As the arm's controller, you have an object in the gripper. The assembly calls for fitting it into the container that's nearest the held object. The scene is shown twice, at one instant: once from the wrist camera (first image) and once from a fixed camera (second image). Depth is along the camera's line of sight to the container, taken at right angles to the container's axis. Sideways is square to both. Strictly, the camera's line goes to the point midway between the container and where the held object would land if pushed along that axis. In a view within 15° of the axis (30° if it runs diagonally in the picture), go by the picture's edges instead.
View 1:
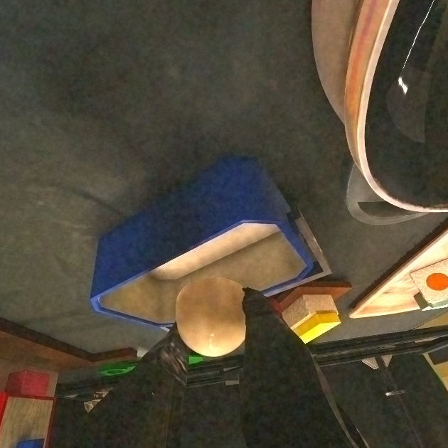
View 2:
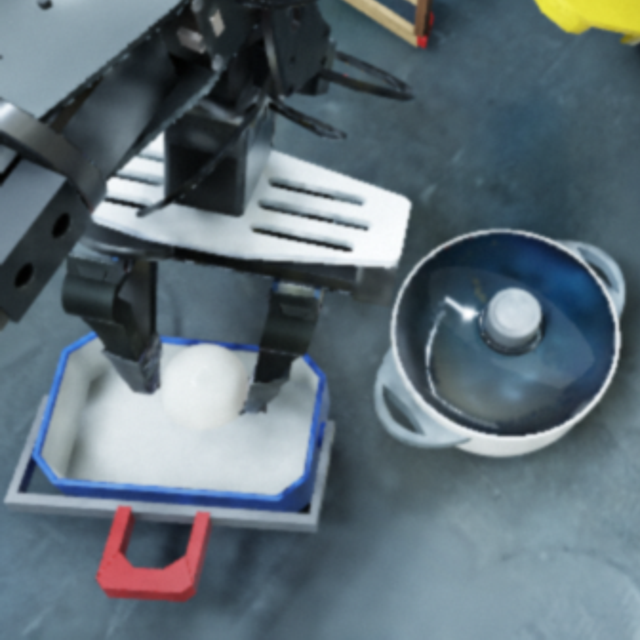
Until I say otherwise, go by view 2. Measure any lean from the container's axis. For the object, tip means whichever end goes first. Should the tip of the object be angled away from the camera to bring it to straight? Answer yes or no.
yes

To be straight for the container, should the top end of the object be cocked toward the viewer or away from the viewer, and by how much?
Toward the viewer, 12°

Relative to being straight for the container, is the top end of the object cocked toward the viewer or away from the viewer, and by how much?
Away from the viewer, 12°

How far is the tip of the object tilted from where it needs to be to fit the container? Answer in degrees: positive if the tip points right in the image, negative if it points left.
-14°

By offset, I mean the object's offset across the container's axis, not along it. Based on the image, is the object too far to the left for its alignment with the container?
No

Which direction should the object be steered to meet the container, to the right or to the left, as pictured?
It should be steered to the left.
